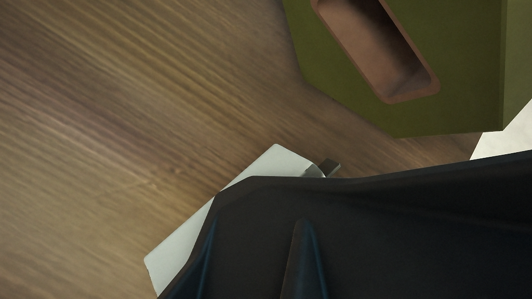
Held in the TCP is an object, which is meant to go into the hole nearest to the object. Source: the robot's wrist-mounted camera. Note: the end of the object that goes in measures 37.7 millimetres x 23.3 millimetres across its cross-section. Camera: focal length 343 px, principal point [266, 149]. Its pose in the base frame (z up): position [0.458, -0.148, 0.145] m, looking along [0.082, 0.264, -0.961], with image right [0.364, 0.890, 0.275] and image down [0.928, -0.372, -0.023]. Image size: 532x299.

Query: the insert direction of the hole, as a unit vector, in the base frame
[-0.32, 0.95, 0.00]
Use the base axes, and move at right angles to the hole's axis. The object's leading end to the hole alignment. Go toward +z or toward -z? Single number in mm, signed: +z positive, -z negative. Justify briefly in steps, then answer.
Move toward the bottom of the picture ≈ -24.1 mm, along [0.92, 0.31, 0.26]
Move further from the camera ≈ -7.7 mm, along [0.24, 0.08, -0.97]
z: -24.1 × 0.26 + -7.7 × -0.97 = 1.2 mm
Final answer: 1.2
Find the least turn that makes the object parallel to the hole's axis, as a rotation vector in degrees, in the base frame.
[-1, 0, 0]
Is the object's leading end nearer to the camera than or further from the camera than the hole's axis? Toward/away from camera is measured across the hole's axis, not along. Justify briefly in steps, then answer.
Leading end at [342, 176], hole at [369, 41]
Gap along the axis ≈ 33.4 mm
Pushed straight in, it lands at [413, 106]
Its miss has a component of 15.5 px further from the camera
Scale that way ≈ 2.02 px/mm
Offset = 15.5 / 2.02 = 7.7 mm
Final answer: further
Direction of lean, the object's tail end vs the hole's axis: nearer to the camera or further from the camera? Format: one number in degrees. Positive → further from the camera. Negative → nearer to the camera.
1
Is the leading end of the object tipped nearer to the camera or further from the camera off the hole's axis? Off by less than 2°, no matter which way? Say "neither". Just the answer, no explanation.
neither
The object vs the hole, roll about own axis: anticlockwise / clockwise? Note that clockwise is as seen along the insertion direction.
clockwise
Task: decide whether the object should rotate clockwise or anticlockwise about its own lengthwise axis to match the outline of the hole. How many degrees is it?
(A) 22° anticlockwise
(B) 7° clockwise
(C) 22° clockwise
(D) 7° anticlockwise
A
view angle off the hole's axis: 54°
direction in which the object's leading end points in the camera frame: [0.74, -0.65, 0.20]
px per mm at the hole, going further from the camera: 2.2
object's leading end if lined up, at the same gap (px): [292, 109]
